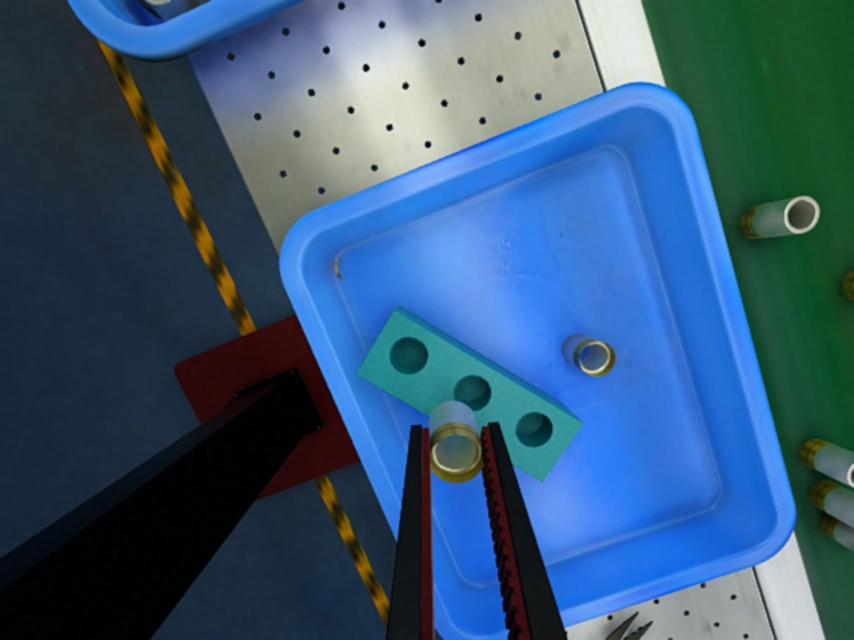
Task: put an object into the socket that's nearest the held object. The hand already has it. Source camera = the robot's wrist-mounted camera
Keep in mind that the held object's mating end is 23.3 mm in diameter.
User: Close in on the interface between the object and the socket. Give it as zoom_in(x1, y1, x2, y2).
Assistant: zoom_in(390, 340, 530, 480)
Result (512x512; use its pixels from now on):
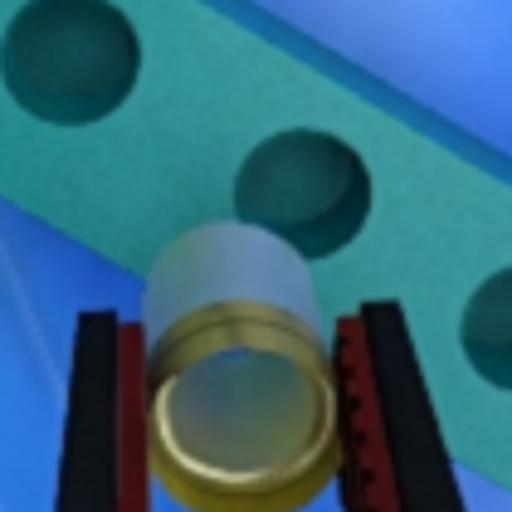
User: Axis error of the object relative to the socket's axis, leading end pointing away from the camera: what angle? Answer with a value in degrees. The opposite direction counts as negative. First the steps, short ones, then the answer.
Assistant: If it were straight, the object would be seen about 25° from end-on
It's seen about 31° from end-on
Its rear end leans 31 - 25 = 6° further from the camera, so its leading end points nearer to the camera
=> -6
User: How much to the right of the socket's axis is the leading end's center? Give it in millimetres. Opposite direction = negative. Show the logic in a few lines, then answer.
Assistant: Leading end at (228, 297), socket at (302, 195)
Gap along the axis ≈ 42.7 mm
Pushed straight in, it lands at (209, 189)
Its miss has a component of 87.8 px to the left
Scale that way ≈ 5.81 px/mm
Offset = 87.8 / 5.81 = 15.1 mm
=> -15.1
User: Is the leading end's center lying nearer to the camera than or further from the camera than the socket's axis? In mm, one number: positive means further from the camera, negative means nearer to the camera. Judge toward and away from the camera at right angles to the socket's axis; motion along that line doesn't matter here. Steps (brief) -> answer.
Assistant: Leading end at (228, 297), socket at (302, 195)
Gap along the axis ≈ 42.7 mm
Pushed straight in, it lands at (209, 189)
Its miss has a component of 29.6 px nearer to the camera
Scale that way ≈ 5.58 px/mm
Offset = 29.6 / 5.58 = 5.3 mm
=> -5.3
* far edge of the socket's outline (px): (319, 259)
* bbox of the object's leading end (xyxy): [143, 219, 313, 371]
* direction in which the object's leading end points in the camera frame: [0.01, -0.24, 0.97]
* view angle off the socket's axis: 21°
